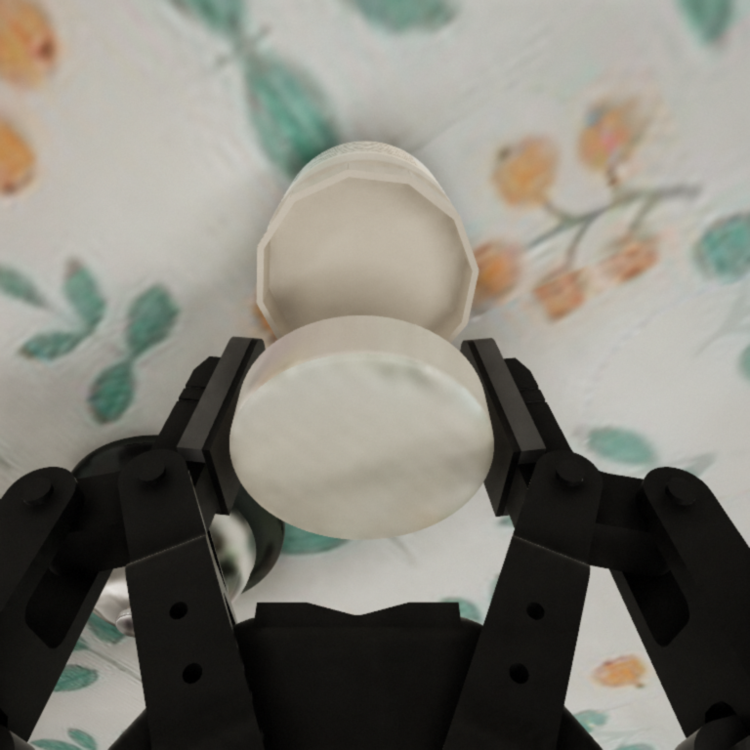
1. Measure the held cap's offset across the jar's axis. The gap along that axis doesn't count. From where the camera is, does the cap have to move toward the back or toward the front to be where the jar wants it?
front

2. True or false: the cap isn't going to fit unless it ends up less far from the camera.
True

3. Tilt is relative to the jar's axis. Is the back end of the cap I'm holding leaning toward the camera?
No.

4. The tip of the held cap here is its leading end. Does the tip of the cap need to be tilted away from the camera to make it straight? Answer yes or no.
yes

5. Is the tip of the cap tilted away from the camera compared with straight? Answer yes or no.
no

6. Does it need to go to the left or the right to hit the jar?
right

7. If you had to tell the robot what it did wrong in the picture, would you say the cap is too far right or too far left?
I'd say it's too far left.

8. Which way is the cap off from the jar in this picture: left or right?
left
